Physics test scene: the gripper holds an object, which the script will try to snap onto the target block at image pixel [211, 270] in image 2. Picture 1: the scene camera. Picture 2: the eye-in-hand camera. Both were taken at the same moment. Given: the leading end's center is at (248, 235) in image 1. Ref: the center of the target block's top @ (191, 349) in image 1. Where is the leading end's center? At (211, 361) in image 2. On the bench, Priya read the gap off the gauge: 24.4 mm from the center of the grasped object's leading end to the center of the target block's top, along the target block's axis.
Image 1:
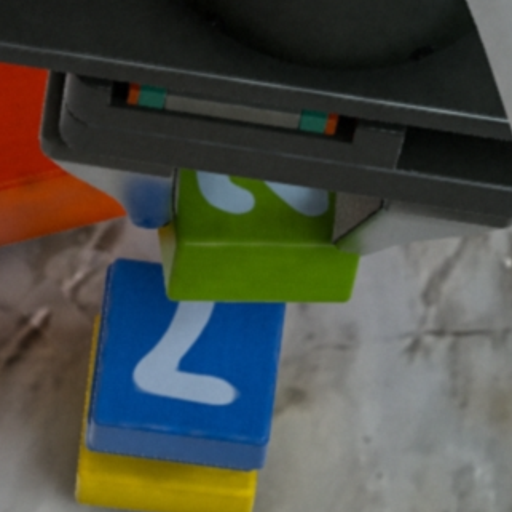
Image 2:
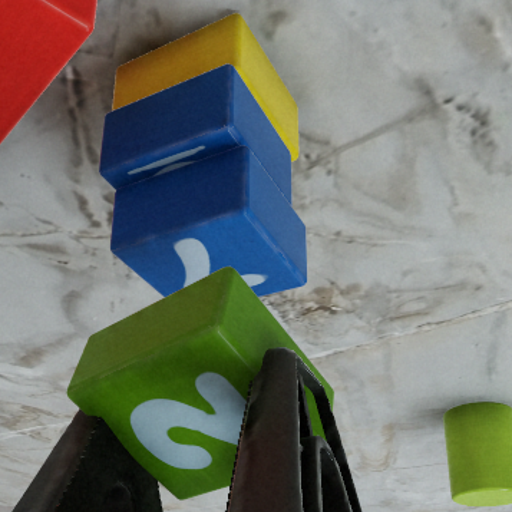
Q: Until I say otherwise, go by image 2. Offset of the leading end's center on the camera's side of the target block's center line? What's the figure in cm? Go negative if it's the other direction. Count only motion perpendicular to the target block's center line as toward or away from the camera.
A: +1.27
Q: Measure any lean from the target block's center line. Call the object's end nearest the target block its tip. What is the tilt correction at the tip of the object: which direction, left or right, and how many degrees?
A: Left, 8.7°
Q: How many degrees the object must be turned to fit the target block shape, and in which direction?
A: 9.9° clockwise
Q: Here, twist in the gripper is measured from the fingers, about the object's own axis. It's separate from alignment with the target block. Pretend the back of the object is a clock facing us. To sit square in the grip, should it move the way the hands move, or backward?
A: It should move the way the hands move, 10.7°.
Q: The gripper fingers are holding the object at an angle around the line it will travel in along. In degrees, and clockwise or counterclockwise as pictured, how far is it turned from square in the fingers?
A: 10.7 degrees, counterclockwise
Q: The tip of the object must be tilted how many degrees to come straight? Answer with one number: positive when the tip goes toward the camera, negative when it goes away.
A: +21.6°
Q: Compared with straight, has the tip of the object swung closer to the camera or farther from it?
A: farther
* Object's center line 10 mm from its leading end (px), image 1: (257, 191)
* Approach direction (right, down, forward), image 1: [-0.04, 0.33, 0.94]
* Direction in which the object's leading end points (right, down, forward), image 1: [-0.12, 0.66, 0.74]
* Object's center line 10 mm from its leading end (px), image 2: (199, 407)
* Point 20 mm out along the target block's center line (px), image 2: (208, 368)
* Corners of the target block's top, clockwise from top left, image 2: (106, 253), (245, 209), (311, 286), (185, 317)
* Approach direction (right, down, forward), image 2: [0.05, -0.91, 0.40]
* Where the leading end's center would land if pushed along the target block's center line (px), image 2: (214, 231)
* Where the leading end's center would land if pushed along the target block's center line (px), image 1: (240, 288)
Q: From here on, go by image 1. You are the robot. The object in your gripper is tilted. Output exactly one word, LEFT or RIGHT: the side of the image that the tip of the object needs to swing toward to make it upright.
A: RIGHT
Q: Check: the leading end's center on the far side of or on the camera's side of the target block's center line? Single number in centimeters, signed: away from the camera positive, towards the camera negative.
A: +1.11
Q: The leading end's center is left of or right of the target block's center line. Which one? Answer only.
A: Right
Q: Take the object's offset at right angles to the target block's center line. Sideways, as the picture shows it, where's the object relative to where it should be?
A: Too far right
